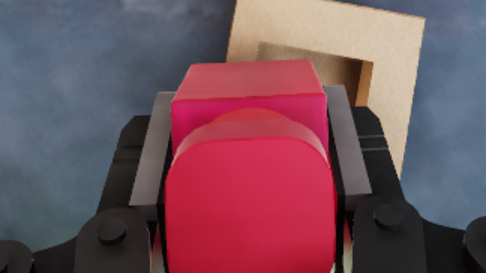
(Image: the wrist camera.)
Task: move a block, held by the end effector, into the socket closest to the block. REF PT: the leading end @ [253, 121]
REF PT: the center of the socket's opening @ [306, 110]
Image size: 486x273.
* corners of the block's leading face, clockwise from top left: [190, 64], [311, 58], [315, 177], [195, 184]
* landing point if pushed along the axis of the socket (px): [253, 117]

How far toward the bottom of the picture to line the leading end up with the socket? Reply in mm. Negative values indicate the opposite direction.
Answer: -1.9

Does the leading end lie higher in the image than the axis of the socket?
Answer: no
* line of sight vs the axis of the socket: 10 degrees
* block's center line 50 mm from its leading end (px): [251, 200]
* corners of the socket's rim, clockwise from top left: [258, 40], [374, 61], [354, 181], [236, 159]

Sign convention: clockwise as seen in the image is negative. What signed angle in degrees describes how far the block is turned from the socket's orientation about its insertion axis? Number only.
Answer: 13

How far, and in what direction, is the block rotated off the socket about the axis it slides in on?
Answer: 13 degrees counterclockwise

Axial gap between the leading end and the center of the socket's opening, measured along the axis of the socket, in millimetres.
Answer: Hard to tell from nearly end-on: about 0 to 18 mm. A look from the side would settle it.
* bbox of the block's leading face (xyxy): [190, 58, 315, 184]

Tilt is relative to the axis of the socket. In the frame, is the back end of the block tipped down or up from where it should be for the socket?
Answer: down

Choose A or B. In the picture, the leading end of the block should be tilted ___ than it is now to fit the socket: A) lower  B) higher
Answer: A
